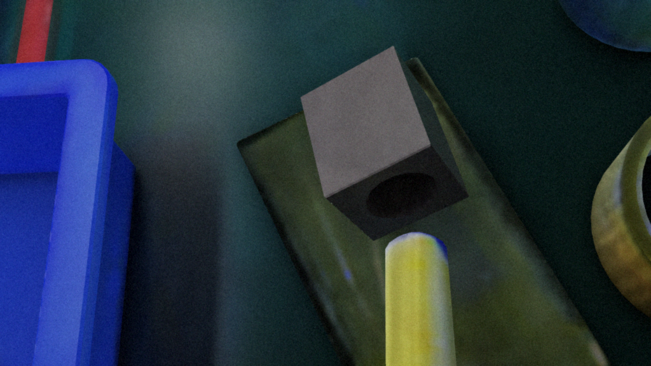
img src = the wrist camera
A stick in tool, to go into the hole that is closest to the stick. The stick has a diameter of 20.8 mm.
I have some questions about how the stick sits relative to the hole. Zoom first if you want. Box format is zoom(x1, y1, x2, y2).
zoom(300, 36, 630, 366)
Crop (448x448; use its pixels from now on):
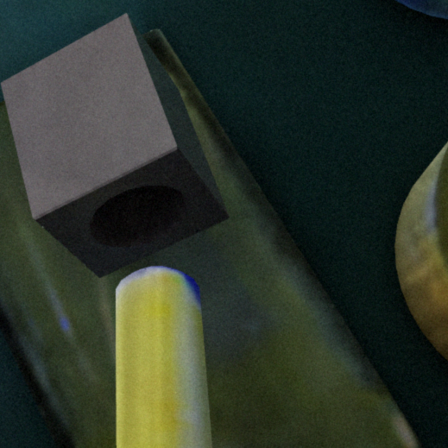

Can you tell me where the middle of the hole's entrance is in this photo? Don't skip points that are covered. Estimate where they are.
(139, 217)

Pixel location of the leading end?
(157, 283)

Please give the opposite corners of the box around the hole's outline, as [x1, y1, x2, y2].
[89, 185, 188, 247]

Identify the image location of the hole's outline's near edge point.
(129, 189)

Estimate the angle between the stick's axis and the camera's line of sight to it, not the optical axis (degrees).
53

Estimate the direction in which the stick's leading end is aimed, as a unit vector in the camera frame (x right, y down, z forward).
[0.06, -0.74, 0.67]

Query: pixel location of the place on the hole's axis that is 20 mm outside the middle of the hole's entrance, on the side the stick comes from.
(159, 280)

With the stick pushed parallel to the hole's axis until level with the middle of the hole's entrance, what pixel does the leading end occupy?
(138, 225)

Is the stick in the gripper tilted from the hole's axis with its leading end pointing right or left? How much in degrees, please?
12 degrees right

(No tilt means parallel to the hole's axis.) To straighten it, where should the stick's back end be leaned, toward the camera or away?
It should be leaned away from the camera.

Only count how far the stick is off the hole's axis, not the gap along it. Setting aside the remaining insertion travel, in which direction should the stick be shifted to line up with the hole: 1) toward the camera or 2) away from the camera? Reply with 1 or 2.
1

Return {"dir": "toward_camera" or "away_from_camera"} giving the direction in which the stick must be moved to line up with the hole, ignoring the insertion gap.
{"dir": "toward_camera"}

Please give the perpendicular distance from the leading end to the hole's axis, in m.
0.0038
